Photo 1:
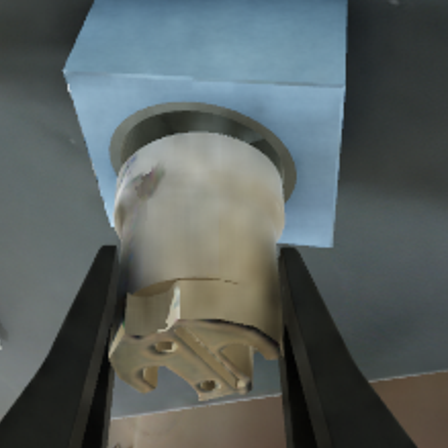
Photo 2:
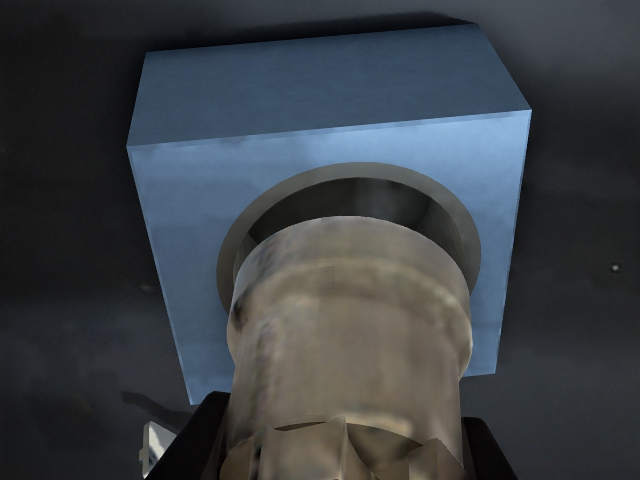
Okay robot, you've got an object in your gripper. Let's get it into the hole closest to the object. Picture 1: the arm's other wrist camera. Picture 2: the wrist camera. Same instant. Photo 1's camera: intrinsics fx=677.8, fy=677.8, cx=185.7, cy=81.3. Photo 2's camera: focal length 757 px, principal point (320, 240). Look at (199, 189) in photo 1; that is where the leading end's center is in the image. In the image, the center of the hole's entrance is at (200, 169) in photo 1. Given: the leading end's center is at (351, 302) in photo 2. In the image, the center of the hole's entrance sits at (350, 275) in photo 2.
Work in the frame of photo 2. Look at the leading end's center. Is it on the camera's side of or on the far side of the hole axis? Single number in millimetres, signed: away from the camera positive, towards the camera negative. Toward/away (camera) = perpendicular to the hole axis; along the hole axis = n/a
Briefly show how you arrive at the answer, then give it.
Photo 2: leading end at (351, 302), hole at (350, 275)
Photo 1: leading end at (199, 189), hole at (200, 169)
Let g be the gap along the axis, d the offset away from photo 2's camera, and s the offset to the right in photo 2
s ≈ -0.7 mm
In photo 2 it looks 4.5 mm out along the axis: 0.67 g + 0.74 d = 4.5
In photo 1 it looks 4.9 mm out along the axis: 0.79 g - 0.58 d + 0.19 s = 4.9
Solving: g = 6.5 mm, d = 0.2 mm
So: 0.2
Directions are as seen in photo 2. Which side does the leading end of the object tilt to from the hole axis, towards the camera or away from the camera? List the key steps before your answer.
If it were straight, the object would be seen about 44° from end-on
It's seen about 47° from end-on
Its tail end leans 47 - 44 = 3° away from the camera, so its leading end points towards the camera
So: towards
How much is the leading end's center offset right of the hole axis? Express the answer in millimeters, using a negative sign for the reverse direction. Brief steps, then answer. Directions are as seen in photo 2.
Leading end at (351, 302), hole at (350, 275)
Gap along the axis ≈ 6.6 mm
Pushed straight in, it lands at (346, 277)
Its miss has a component of 3.7 px left
Scale that way ≈ 5.54 px/mm
Offset = 3.7 / 5.54 = 0.7 mm
So: -0.7
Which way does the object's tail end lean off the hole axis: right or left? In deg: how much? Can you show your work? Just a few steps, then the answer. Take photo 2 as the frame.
Leading end at (351, 302)
30 mm back along its center line: (341, 453)
If it were straight, that would be at (376, 446)
The difference has a component of 36.0 px left
At about 6.95 px/mm, that's 36.0 / 6.95 = 5.2 mm
Its tail end leans asin(5.2 / 30) = 10° that way, so its leading end points right
So: 10° left
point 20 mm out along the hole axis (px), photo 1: (186, 236)
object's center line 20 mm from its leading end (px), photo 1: (198, 258)
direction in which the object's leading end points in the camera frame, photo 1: [0.02, -0.65, 0.76]
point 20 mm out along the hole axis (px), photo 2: (364, 358)
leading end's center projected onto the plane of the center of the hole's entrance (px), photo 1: (203, 168)
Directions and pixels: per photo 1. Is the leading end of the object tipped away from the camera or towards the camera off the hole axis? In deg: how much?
5° away
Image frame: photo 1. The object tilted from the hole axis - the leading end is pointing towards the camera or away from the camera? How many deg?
5° away
